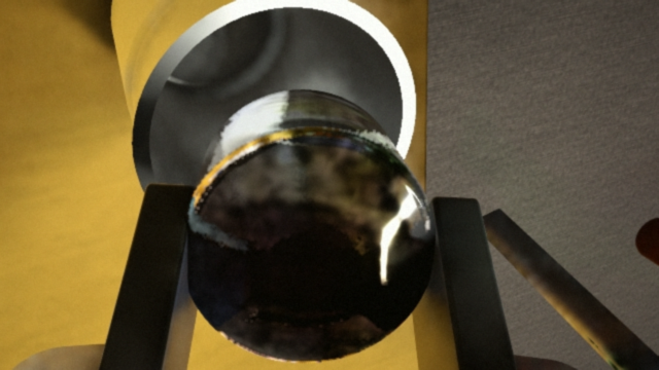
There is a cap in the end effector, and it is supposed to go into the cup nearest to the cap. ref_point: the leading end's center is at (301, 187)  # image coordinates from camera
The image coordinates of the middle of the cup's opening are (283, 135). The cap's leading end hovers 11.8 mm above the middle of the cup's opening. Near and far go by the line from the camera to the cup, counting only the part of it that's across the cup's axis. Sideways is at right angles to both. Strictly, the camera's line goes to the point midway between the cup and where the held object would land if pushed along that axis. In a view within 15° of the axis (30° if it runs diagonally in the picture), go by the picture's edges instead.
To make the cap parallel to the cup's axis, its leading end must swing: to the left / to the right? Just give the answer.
left
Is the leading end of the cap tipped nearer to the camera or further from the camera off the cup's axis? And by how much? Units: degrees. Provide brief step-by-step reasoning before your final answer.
Leading end at (301, 187)
30 mm back along its center line: (312, 260)
If it were straight, that would be at (365, 287)
The difference has a component of 43.9 px nearer to the camera
At about 4.85 px/mm, that's 43.9 / 4.85 = 9.1 mm
Its tail end leans asin(9.1 / 30) = 18° that way, so its leading end points further from the camera
Answer: further, 18°
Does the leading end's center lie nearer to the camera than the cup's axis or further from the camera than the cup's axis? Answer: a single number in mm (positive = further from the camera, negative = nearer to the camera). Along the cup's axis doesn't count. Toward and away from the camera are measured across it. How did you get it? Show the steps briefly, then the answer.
Leading end at (301, 187), cup at (283, 135)
Gap along the axis ≈ 11.8 mm
Pushed straight in, it lands at (283, 158)
Its miss has a component of 18.6 px further from the camera
Scale that way ≈ 4.22 px/mm
Offset = 18.6 / 4.22 = 4.4 mm
Answer: 4.4
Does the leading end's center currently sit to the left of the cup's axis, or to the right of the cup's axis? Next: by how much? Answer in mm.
left, 2.5 mm
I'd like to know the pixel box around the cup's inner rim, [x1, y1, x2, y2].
[148, 6, 400, 242]
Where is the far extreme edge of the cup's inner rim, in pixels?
(336, 219)
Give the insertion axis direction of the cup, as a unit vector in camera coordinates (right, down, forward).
[-0.35, -0.50, 0.79]
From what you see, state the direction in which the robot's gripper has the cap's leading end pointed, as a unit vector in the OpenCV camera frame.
[-0.09, -0.35, 0.93]
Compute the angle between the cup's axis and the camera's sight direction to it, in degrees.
32°
